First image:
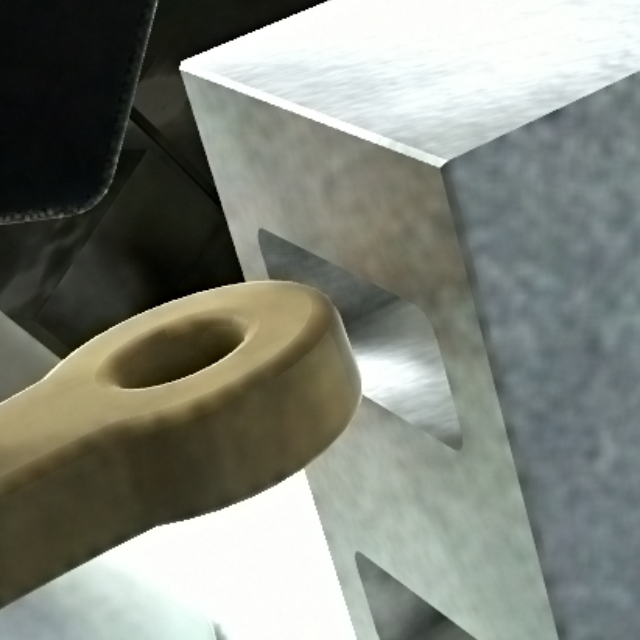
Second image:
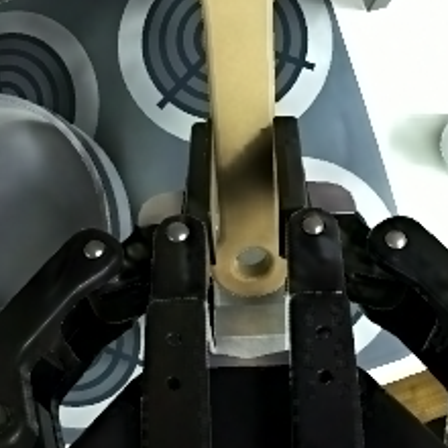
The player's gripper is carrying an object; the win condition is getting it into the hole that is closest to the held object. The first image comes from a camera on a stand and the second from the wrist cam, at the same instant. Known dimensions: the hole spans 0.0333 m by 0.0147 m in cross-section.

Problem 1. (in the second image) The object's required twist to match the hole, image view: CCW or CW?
CW

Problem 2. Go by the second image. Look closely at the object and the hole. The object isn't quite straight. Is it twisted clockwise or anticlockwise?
anticlockwise

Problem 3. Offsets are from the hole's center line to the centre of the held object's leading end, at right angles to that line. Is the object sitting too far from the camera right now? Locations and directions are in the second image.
No

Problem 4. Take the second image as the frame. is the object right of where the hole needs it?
no
